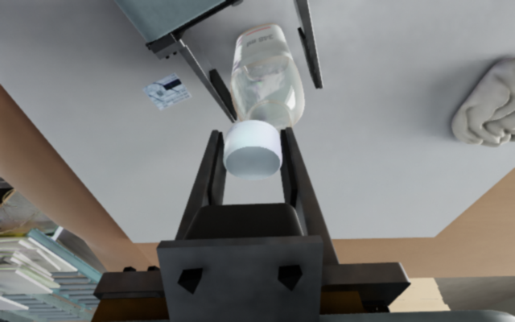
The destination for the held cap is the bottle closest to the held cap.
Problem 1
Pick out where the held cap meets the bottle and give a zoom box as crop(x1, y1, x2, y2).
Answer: crop(180, 70, 320, 210)
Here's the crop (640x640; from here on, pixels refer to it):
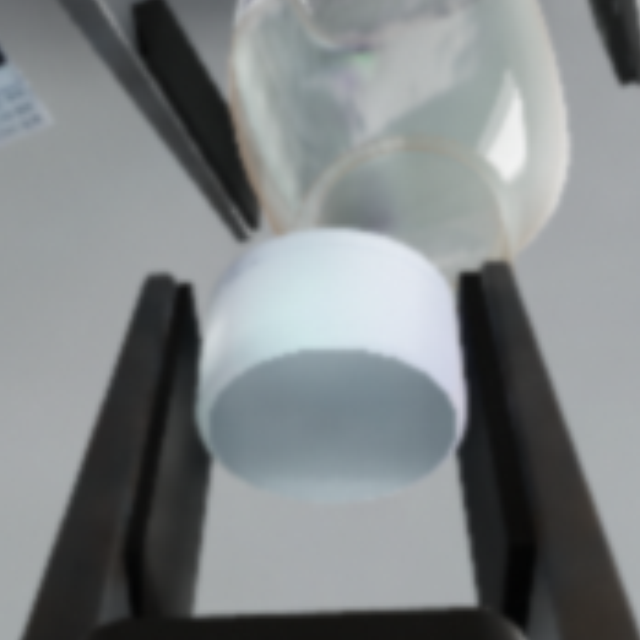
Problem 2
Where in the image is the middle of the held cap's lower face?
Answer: (331, 324)
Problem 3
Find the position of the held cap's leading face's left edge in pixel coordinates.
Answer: (207, 331)
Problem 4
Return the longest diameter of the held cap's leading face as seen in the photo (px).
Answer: 251
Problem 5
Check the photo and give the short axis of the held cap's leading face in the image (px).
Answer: 174
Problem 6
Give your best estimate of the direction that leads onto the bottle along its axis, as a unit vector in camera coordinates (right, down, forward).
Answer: [-0.02, -0.70, 0.72]
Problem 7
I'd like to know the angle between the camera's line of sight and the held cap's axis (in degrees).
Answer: 46
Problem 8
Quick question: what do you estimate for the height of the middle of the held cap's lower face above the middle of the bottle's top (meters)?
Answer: 0.009
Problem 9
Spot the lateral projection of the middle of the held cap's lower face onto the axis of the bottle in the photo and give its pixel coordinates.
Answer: (420, 349)
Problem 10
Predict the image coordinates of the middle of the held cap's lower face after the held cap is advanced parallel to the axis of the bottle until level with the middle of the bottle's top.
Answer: (331, 286)
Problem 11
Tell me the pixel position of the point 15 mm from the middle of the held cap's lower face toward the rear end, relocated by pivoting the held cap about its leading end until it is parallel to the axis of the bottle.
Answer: (332, 392)
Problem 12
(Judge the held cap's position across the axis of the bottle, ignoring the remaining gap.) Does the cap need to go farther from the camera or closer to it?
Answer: Farther from the camera, by 6 mm.
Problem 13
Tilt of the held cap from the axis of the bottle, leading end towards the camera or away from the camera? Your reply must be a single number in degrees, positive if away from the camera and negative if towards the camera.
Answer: -7
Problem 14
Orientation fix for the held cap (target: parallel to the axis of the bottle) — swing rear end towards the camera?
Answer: yes
